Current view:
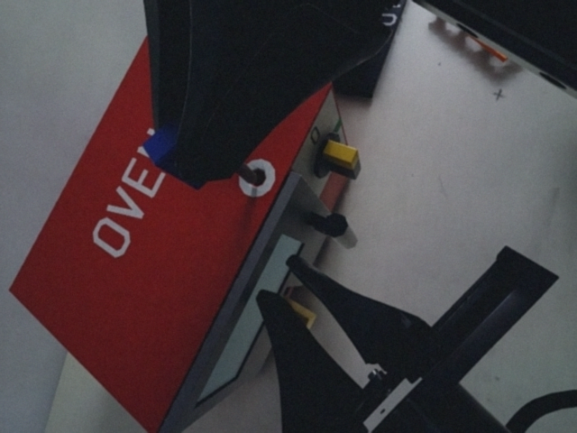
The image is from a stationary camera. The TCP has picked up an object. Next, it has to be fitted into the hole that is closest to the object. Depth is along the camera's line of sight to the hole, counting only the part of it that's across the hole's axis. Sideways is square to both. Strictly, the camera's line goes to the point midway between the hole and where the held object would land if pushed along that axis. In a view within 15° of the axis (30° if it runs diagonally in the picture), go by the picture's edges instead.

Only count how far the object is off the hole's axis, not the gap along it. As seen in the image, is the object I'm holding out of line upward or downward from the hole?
downward
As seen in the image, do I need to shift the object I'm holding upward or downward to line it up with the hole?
upward
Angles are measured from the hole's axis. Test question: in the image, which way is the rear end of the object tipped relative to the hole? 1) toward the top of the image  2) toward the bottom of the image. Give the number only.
1
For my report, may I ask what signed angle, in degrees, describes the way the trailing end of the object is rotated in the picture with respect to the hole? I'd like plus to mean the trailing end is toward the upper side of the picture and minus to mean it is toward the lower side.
+3.4°
